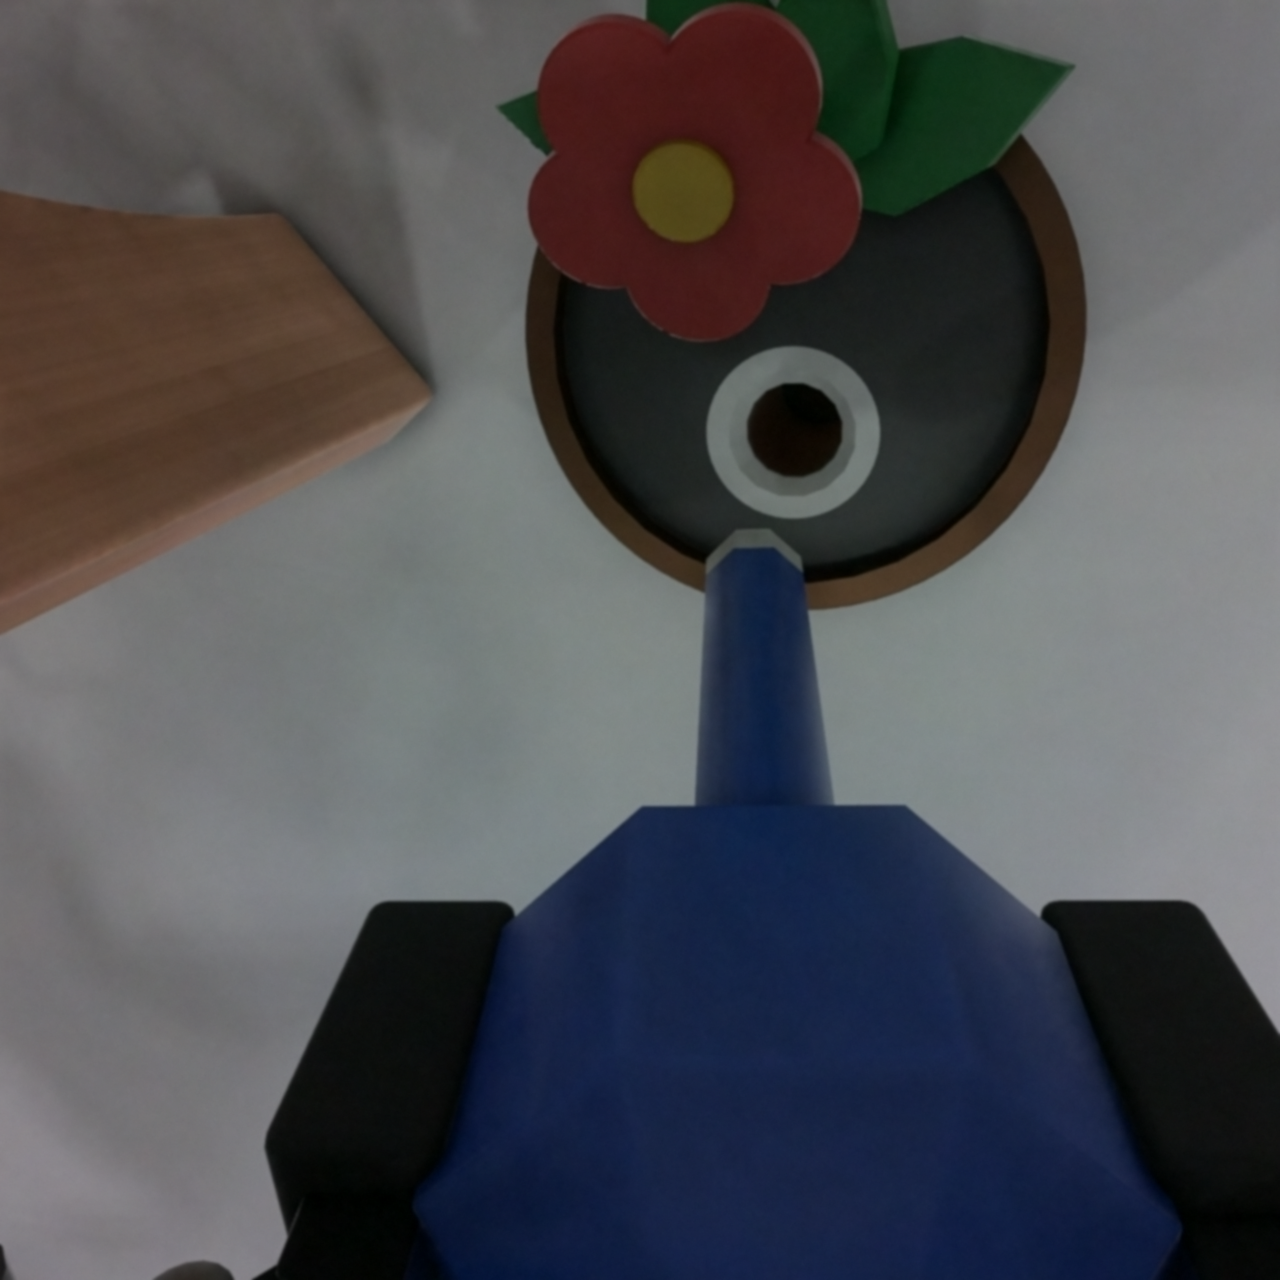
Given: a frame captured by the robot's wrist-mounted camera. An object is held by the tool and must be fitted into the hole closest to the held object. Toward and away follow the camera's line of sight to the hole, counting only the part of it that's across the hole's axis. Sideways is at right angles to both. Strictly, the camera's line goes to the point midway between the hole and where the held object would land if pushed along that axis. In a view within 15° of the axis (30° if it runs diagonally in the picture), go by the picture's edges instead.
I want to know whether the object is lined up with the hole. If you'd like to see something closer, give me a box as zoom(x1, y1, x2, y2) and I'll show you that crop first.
zoom(560, 320, 1040, 800)
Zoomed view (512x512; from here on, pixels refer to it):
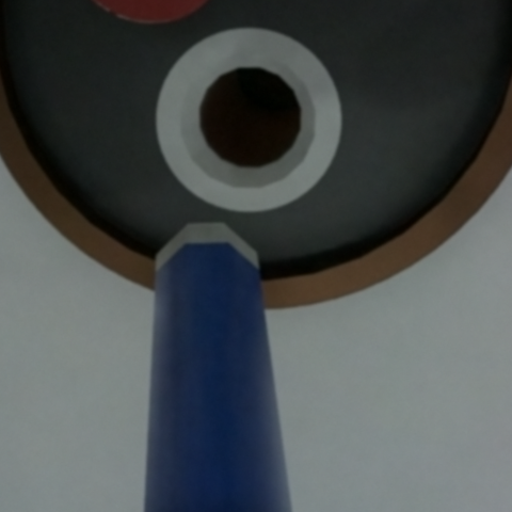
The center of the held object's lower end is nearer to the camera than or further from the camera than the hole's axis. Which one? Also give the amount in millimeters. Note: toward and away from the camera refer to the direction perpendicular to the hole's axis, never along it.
Further, 8.2 mm
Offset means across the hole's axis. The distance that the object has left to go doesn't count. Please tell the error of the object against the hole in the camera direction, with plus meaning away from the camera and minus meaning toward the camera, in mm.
+8.2 mm
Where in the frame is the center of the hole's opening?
[247, 122]
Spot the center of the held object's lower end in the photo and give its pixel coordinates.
[206, 260]
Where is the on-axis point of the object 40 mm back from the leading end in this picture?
[215, 482]
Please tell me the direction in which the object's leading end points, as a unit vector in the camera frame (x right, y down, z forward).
[0.07, -0.47, 0.88]
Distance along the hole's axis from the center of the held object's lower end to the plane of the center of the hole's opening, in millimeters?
Unclear when looking along the axis: about 20 to 35 mm. A side view would settle it.
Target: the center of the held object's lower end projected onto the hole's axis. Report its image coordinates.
[214, 178]
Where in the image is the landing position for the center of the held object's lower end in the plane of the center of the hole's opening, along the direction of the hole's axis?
[239, 193]
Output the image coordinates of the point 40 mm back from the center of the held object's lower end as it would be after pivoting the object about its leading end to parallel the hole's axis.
[118, 438]
